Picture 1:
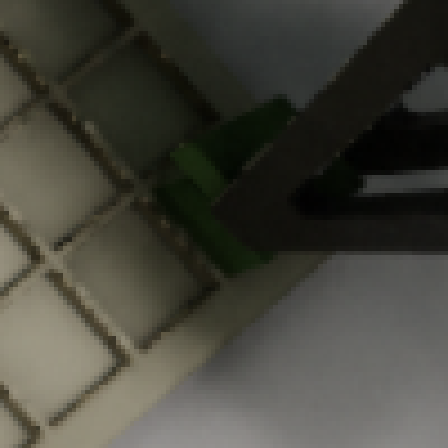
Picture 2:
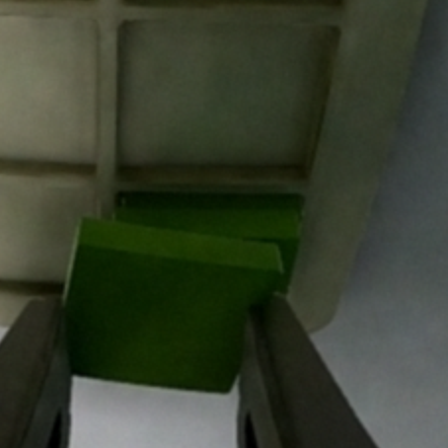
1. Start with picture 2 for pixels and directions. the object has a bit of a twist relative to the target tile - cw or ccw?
cw
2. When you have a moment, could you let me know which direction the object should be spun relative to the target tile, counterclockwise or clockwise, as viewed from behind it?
Counterclockwise
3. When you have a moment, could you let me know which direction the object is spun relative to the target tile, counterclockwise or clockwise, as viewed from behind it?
Clockwise
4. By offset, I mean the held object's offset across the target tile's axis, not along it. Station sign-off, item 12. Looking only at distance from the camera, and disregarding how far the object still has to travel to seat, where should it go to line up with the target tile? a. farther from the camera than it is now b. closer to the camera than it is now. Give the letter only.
a
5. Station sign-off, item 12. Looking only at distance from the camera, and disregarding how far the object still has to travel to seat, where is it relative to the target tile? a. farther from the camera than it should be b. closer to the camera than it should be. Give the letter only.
b
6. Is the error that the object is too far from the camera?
No
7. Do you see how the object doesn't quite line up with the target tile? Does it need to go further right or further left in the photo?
It needs to go further right.
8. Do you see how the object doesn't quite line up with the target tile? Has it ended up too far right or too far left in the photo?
It's ended up too far left.
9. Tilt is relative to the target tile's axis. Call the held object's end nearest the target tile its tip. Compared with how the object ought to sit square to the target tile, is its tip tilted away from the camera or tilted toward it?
Away from the camera
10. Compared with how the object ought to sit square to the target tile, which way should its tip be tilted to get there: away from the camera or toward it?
Toward it
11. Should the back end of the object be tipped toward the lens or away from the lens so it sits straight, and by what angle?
Away from the lens, 9°
